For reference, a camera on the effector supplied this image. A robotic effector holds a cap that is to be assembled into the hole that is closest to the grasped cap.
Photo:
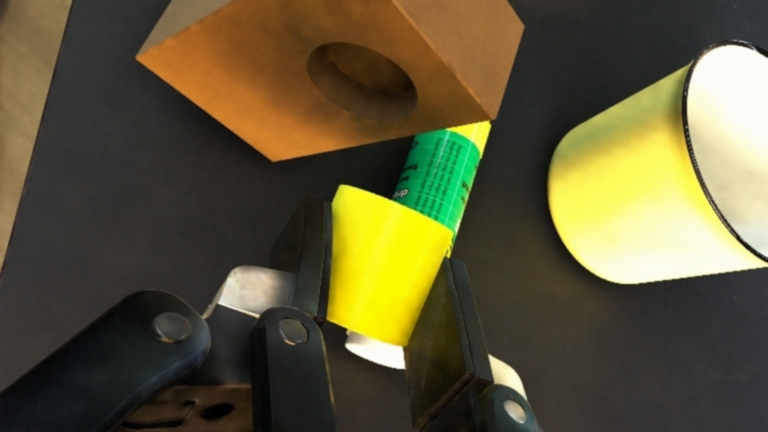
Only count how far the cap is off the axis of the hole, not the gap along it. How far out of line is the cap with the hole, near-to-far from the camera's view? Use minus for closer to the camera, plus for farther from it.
-9.3 mm
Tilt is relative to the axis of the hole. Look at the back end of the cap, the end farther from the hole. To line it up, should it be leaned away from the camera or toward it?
Toward it
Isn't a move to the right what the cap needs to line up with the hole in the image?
No
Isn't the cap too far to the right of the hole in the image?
Yes
